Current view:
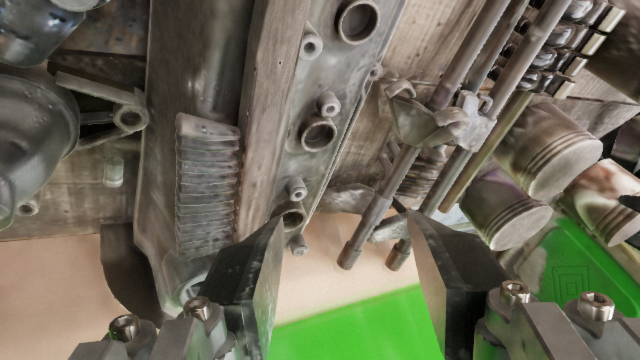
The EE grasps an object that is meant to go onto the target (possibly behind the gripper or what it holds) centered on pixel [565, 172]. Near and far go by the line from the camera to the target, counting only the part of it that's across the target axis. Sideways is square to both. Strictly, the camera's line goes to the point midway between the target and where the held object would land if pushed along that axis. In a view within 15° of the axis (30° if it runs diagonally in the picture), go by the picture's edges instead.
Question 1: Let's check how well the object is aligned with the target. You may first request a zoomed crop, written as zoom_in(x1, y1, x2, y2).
zoom_in(470, 80, 640, 250)
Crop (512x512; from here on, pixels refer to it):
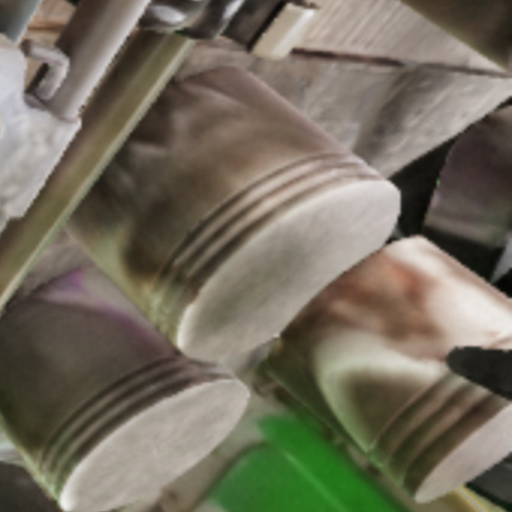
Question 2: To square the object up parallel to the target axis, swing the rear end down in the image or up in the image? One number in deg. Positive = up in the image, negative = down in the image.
-4
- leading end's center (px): [344, 308]
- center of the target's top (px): [287, 277]
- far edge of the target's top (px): [321, 307]
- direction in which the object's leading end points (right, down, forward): [-0.42, -0.66, 0.62]
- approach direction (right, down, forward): [-0.34, -0.69, 0.63]
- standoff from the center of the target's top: 20.4 mm
